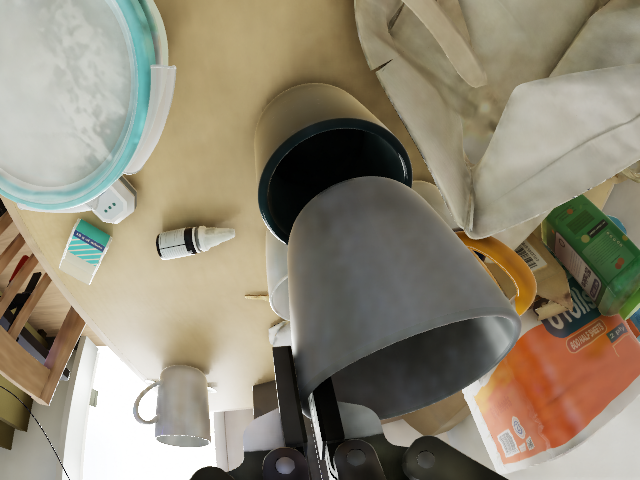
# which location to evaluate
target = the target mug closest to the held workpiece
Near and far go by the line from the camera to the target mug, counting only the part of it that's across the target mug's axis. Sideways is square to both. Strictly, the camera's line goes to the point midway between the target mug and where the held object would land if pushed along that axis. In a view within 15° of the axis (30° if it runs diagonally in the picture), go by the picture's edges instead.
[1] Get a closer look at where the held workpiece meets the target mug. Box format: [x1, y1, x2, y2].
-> [240, 60, 620, 440]
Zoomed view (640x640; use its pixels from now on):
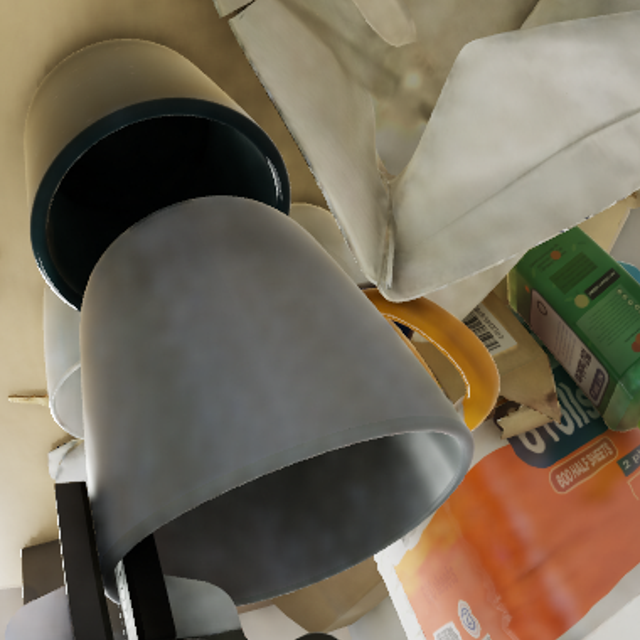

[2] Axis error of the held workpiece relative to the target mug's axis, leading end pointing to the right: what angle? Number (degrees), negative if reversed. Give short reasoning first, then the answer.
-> Leading end at (201, 298)
50 mm back along its center line: (253, 425)
If it were straight, that would be at (256, 425)
The difference has a component of 2.5 px to the left
At about 3.95 px/mm, that's 2.5 / 3.95 = 0.6 mm
Its back end leans asin(0.6 / 50) = 1° that way, so its leading end points to the right
Answer: 1

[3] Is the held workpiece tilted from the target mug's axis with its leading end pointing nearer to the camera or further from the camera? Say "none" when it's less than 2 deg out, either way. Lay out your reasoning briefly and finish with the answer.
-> If it were straight, the held workpiece would be seen about 44° from end-on
It's seen about 44° from end-on
Its back end leans 44 - 44 = 0°
Answer: none

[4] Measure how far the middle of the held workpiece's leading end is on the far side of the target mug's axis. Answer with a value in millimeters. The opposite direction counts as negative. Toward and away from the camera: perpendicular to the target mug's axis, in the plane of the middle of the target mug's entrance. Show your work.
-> Leading end at (201, 298), target mug at (168, 230)
Gap along the axis ≈ 29.5 mm
Pushed straight in, it lands at (177, 245)
Its miss has a component of 17.6 px further from the camera
Scale that way ≈ 2.25 px/mm
Offset = 17.6 / 2.25 = 7.8 mm
Answer: 7.8

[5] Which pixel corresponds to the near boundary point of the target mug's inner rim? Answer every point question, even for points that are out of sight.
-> (120, 127)

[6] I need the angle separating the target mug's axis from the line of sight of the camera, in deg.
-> 36 deg

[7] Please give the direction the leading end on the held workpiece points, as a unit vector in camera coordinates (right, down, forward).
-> [-0.18, -0.65, 0.74]

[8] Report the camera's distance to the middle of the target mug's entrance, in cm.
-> 18.4 cm
